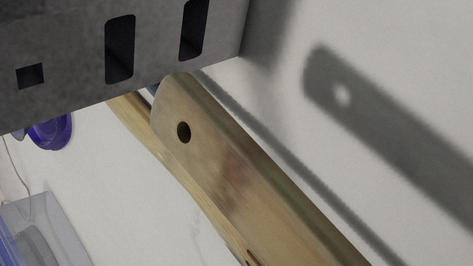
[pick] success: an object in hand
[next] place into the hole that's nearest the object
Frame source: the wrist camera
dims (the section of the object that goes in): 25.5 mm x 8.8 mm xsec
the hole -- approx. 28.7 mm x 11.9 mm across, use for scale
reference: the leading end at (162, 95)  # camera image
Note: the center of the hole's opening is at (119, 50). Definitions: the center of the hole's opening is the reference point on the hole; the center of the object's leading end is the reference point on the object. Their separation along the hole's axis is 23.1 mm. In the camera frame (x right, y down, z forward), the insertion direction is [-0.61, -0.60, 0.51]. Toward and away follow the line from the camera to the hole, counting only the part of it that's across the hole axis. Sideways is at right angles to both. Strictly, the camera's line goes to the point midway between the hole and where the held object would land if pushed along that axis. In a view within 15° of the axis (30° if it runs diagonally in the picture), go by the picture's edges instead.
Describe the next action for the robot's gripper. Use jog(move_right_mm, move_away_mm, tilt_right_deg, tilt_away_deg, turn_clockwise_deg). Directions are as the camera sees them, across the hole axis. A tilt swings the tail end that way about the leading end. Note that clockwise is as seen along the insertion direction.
jog(-0.1, -5.9, 1, 0, -13)
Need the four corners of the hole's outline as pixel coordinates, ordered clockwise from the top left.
(104, 20), (135, 12), (133, 77), (104, 86)
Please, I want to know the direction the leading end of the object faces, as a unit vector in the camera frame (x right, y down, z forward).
[-0.61, -0.61, 0.51]
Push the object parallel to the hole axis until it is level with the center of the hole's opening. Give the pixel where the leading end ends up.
(128, 59)
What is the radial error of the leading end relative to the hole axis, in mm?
5.9 mm
